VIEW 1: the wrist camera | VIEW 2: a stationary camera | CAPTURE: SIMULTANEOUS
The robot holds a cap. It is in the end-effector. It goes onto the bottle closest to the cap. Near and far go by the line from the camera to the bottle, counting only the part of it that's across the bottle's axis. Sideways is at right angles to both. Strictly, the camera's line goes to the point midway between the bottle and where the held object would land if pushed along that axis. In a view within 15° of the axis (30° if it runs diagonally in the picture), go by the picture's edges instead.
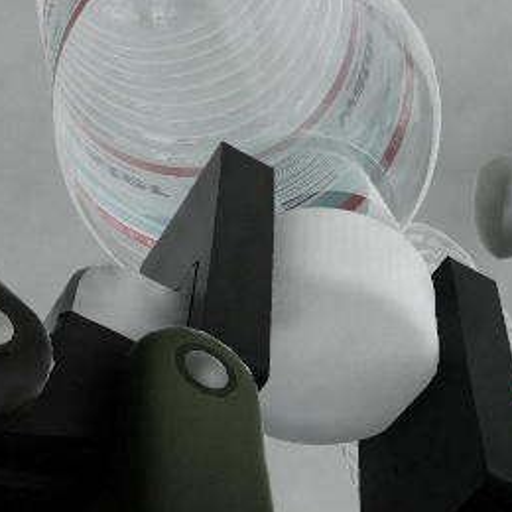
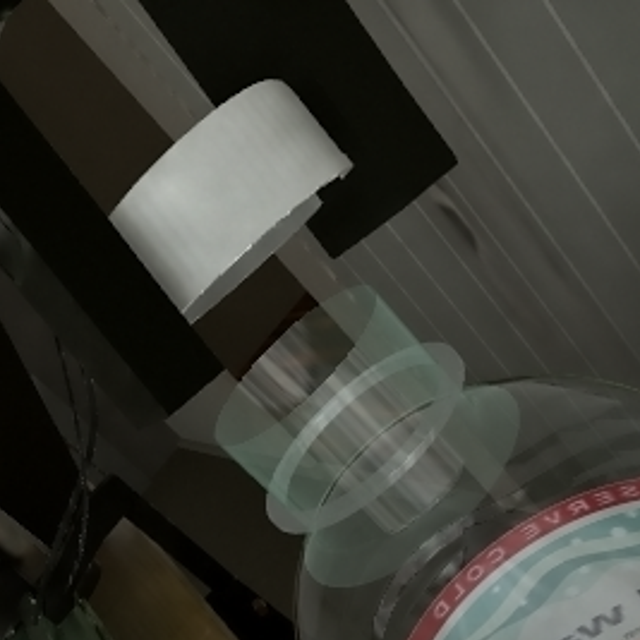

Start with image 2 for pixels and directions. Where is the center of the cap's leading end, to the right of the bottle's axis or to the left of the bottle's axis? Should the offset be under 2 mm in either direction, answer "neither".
right
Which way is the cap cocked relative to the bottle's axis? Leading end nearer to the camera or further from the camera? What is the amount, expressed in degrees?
nearer, 15°
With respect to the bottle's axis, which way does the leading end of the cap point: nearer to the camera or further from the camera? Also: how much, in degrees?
nearer, 15°
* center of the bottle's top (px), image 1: (300, 231)
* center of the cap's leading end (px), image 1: (317, 301)
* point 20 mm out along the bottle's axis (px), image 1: (336, 310)
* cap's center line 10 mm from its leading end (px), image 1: (317, 359)
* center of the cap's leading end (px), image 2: (250, 261)
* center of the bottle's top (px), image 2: (354, 431)
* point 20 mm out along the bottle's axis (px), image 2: (236, 307)
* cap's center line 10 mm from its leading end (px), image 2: (188, 184)
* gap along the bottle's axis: 22.3 mm
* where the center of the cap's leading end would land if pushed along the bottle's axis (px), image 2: (381, 404)
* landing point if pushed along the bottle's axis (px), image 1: (278, 214)
